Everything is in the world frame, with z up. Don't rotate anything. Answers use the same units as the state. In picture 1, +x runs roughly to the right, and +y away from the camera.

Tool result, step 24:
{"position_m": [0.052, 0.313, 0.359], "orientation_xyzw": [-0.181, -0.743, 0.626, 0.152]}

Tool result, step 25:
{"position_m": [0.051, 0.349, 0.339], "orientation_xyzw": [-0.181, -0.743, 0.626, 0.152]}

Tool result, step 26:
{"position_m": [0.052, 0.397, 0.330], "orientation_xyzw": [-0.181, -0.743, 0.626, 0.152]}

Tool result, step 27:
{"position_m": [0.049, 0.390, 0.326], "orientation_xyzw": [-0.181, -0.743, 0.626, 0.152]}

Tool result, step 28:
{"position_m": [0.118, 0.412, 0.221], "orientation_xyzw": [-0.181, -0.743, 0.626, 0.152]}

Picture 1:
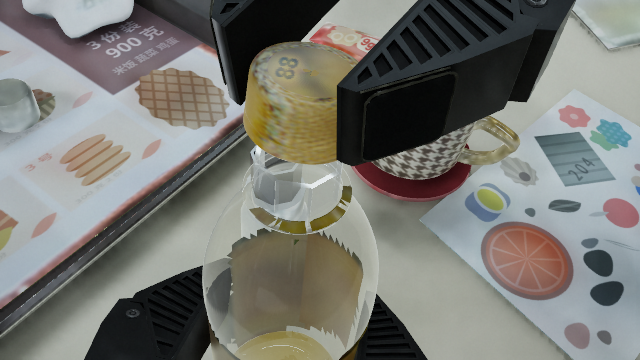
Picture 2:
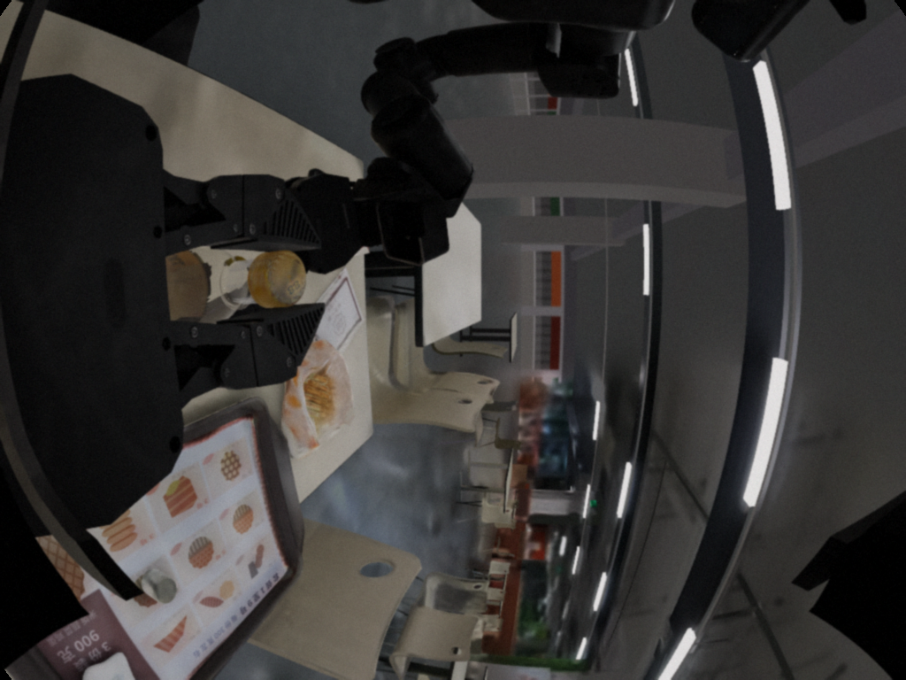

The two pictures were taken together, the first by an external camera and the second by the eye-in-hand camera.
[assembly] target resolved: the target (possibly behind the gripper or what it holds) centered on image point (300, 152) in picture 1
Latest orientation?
[-0.181, -0.743, 0.626, 0.152]
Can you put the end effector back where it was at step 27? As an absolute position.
[0.049, 0.390, 0.326]
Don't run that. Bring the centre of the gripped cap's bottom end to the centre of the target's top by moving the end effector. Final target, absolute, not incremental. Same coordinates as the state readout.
[0.118, 0.412, 0.211]
